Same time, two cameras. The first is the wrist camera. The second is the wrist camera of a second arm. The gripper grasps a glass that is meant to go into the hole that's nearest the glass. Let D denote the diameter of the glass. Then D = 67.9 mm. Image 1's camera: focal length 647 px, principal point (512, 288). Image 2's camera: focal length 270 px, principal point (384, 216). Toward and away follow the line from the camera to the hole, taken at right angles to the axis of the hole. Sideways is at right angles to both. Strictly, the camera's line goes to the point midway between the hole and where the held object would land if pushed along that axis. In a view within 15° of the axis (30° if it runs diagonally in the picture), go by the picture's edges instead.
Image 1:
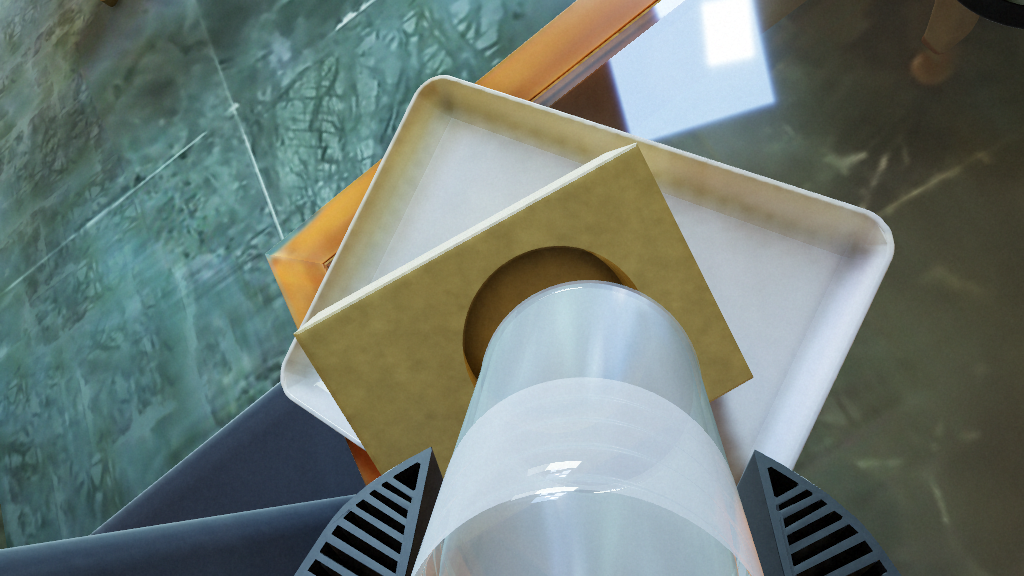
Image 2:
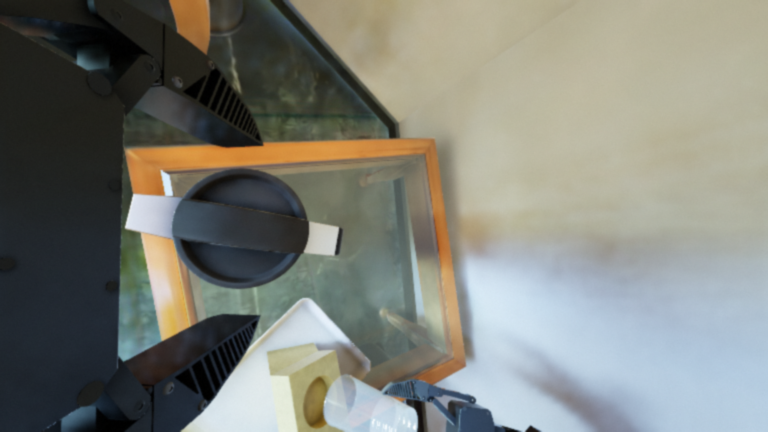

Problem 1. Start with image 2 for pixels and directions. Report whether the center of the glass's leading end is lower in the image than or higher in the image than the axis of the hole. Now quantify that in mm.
Higher, 4 mm

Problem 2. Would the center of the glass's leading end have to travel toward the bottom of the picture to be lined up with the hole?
Yes

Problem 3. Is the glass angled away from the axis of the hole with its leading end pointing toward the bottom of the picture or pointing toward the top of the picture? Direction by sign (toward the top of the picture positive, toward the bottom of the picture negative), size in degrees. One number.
12.9

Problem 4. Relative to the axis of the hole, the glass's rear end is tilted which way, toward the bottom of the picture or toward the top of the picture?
Down

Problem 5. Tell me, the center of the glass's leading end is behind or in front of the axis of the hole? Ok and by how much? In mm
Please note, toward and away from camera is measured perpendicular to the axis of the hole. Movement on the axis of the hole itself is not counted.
Behind, 8 mm
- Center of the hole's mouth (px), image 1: (558, 341)
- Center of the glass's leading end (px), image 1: (588, 388)
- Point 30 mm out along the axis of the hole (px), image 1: (574, 360)
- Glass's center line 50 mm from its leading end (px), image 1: (587, 450)
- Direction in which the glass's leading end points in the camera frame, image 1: [0.12, -0.14, 0.98]
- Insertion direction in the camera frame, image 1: [-0.10, -0.13, 0.99]
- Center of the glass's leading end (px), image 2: (340, 399)
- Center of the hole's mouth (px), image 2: (321, 400)
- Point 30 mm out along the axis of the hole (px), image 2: (334, 401)
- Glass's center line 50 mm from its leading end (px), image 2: (364, 410)
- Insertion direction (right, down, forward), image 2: [-0.80, 0.30, 0.52]
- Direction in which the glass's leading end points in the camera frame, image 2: [-0.78, 0.10, 0.62]
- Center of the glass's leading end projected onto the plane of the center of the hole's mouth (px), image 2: (325, 398)
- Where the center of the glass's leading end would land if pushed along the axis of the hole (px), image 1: (567, 361)
